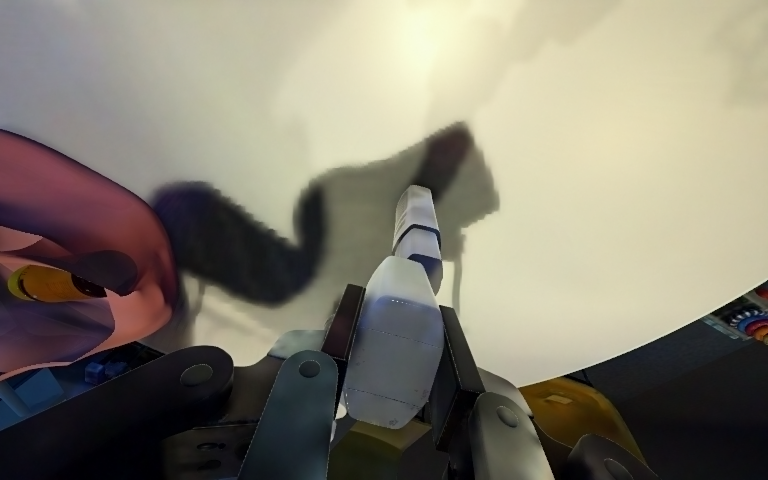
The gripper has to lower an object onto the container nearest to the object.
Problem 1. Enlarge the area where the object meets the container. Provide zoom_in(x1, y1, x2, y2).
zoom_in(240, 180, 540, 480)
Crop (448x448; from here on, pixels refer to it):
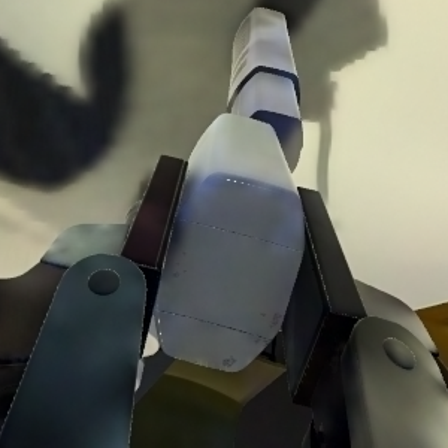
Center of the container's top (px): [263, 157]
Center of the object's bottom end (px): [229, 182]
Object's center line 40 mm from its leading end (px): [226, 266]
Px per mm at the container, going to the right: 2.8
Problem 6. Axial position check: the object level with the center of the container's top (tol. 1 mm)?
No
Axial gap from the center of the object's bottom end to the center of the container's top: 16 mm
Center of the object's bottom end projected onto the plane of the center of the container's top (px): [231, 150]
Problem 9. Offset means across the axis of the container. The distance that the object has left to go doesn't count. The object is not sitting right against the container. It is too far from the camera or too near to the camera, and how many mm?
Too near to the camera, by 3 mm.
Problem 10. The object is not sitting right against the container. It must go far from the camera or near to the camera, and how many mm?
Far from the camera, by 3 mm.
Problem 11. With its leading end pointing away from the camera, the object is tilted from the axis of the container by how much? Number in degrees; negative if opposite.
+19
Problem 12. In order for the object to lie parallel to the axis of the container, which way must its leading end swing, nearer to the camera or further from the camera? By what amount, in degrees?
Nearer, 19°
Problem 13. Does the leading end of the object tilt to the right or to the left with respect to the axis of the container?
Left
